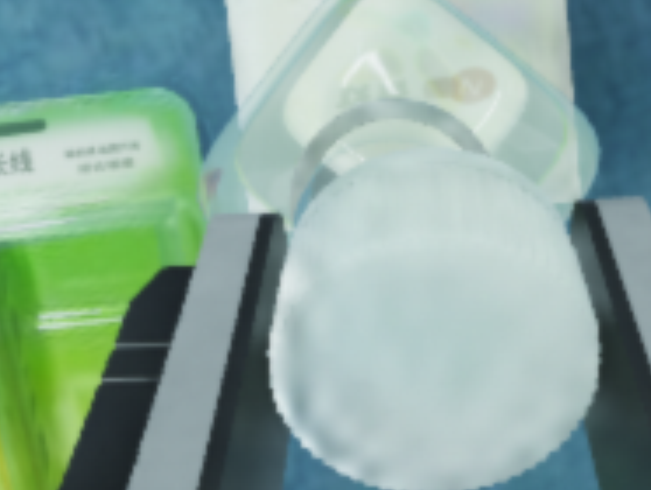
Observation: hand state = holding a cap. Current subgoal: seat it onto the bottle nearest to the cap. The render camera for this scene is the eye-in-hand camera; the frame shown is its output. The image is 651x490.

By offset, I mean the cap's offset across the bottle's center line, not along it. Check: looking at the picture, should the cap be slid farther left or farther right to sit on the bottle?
Farther left

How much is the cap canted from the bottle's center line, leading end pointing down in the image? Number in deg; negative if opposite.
-16

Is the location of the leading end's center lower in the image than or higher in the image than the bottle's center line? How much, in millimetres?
Higher, 0.6 mm

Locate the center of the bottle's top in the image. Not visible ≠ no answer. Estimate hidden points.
[395, 204]

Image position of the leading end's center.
[430, 274]

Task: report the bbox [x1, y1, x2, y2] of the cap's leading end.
[287, 146, 572, 385]

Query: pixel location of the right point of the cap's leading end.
[571, 272]

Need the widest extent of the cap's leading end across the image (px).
285 px

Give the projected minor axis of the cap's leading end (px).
238 px

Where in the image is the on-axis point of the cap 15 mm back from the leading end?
[435, 361]

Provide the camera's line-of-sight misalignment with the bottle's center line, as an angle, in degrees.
14°

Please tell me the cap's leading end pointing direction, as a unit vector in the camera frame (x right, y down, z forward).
[-0.03, -0.43, 0.90]

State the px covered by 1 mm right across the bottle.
6.6

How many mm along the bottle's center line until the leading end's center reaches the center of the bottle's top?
Hard to tell when looking along the axis: about 27 to 41 mm. A side view would help.

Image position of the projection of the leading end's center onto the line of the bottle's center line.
[388, 279]

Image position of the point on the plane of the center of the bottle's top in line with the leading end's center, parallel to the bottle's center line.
[426, 200]

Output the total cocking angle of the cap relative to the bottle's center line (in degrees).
16°
